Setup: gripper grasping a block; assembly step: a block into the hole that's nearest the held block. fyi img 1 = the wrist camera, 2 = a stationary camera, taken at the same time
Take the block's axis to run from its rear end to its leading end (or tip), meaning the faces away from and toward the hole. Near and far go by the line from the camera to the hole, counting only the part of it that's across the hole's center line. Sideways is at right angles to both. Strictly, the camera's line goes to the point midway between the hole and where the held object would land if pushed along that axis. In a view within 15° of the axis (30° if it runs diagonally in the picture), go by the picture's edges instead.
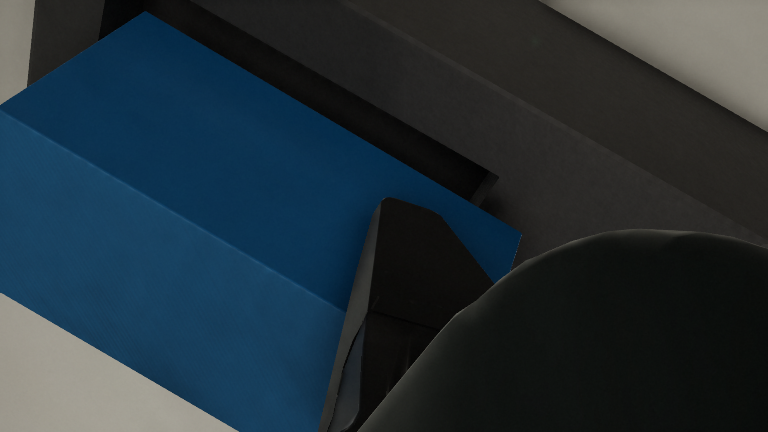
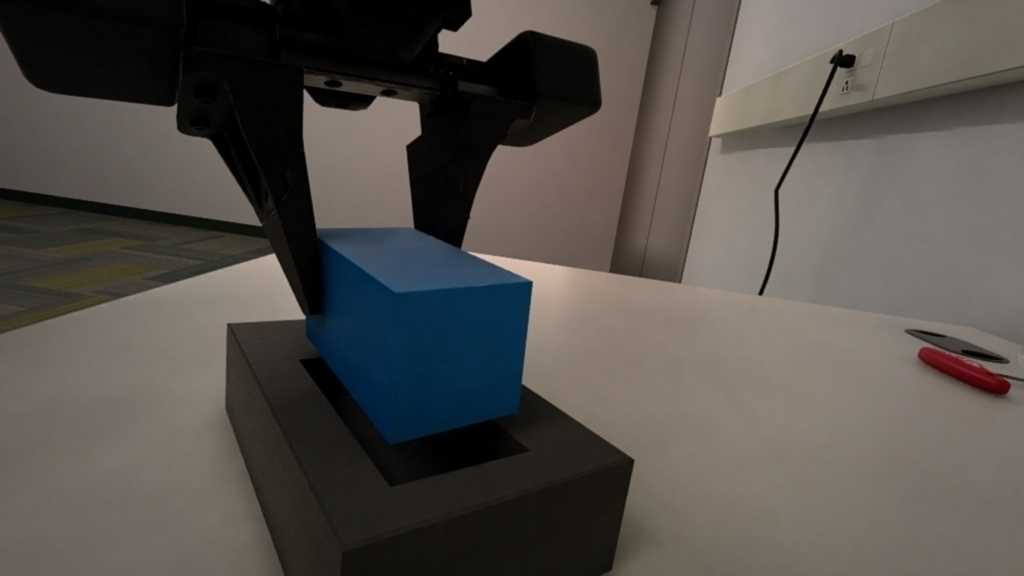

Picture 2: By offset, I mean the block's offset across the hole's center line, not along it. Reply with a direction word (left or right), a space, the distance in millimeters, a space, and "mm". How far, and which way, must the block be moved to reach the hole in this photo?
right 1 mm
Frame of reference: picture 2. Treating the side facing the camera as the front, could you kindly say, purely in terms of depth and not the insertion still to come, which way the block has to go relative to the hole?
Toward the front
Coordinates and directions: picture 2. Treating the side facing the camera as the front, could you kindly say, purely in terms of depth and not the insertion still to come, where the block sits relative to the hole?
Behind it
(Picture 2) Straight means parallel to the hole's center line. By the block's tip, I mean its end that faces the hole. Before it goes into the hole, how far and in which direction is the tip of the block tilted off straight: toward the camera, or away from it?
2° away from the camera
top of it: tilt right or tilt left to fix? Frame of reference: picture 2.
right
